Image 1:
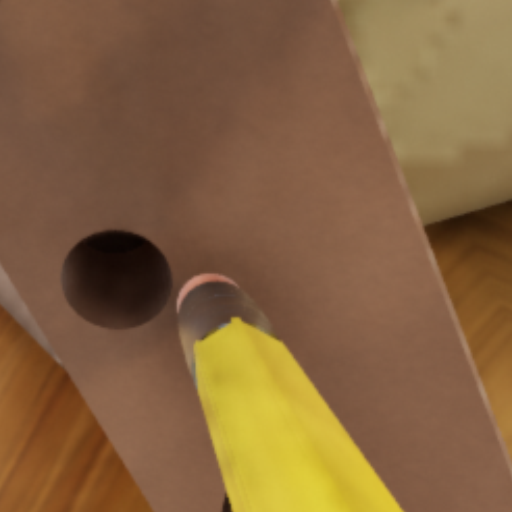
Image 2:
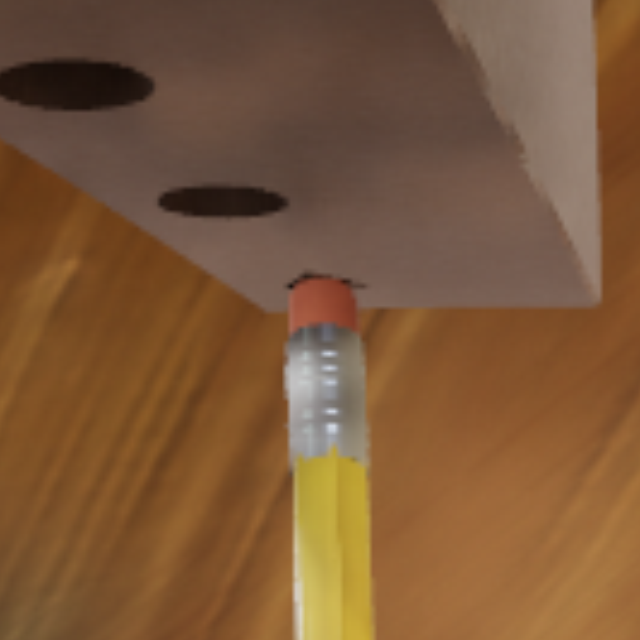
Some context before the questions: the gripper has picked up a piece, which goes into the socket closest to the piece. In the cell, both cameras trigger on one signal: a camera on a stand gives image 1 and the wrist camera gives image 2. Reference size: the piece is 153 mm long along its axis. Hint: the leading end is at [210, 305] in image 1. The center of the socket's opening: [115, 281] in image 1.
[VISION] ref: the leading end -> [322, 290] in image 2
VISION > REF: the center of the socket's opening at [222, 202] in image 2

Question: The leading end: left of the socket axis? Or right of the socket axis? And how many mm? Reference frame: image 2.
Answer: right, 9.5 mm

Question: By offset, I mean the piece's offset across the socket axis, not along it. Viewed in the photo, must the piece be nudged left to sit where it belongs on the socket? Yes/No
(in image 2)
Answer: Yes

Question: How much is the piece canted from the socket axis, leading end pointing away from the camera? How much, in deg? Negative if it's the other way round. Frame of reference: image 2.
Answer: 16.1

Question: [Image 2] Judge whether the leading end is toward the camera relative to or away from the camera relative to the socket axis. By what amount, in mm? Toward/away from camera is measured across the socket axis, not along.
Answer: toward, 0.5 mm

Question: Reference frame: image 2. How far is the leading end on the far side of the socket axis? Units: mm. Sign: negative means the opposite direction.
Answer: -0.5
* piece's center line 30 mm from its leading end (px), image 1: [270, 431]
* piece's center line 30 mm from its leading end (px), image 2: [332, 583]
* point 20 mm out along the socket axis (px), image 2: [222, 403]
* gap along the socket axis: 8.9 mm
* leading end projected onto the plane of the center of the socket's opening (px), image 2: [322, 202]
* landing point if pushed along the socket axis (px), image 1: [199, 264]
